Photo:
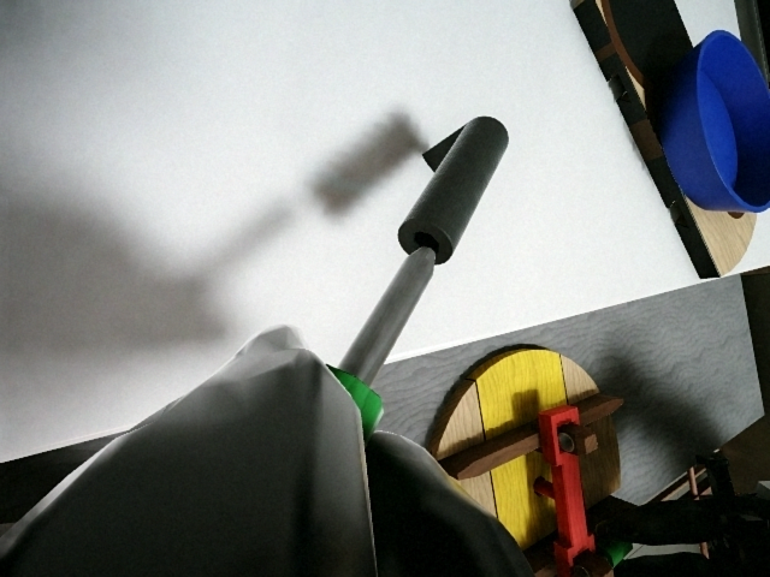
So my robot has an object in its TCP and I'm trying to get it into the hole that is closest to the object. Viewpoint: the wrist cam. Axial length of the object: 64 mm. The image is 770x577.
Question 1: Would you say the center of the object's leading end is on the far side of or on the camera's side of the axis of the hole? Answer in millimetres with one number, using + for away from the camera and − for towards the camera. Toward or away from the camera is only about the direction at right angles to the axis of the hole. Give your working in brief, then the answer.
Leading end at x=427, y=252, hole at x=424, y=243
Gap along the axis ≈ 6.5 mm
Pushed straight in, it lands at x=437, y=234
Its miss has a component of 14.6 px towards the camera
Scale that way ≈ 2.66 px/mm
Offset = 14.6 / 2.66 = 5.5 mm
So: -5.5

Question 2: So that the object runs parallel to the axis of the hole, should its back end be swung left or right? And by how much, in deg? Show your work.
Leading end at x=427, y=252
30 mm back along its center line: x=368, y=351
If it were straight, that would be at x=371, y=353
The difference has a component of 2.5 px left
At about 5.03 px/mm, that's 2.5 / 5.03 = 0.5 mm
Its back end leans asin(0.5 / 30) = 1° that way, so its leading end points right
So: right, 1°

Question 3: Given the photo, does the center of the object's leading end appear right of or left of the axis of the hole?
right
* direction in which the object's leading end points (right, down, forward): [0.45, -0.71, 0.54]
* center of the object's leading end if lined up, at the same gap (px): x=414, y=260
